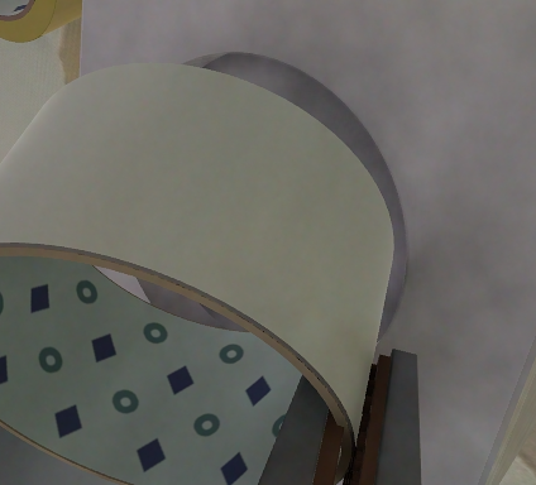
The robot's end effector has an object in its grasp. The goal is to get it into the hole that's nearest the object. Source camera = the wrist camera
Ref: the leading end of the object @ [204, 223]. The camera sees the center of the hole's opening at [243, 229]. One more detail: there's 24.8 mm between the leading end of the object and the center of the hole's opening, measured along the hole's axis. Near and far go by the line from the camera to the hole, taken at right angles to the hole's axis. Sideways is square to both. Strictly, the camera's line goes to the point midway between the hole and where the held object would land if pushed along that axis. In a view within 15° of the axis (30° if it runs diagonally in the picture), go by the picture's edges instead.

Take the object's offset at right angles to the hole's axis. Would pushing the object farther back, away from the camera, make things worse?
No
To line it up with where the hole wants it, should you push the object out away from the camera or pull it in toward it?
Push out
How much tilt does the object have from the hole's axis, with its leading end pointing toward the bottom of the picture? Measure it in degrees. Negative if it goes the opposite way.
-30
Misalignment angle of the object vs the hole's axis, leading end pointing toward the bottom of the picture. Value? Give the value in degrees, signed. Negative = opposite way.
-30
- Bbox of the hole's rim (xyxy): [115, 51, 406, 387]
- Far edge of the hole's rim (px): [137, 281]
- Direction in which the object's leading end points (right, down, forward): [0.26, -0.73, 0.64]
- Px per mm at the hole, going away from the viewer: 3.1
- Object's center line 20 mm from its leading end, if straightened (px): [142, 253]
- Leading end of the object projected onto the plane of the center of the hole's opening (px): [266, 194]
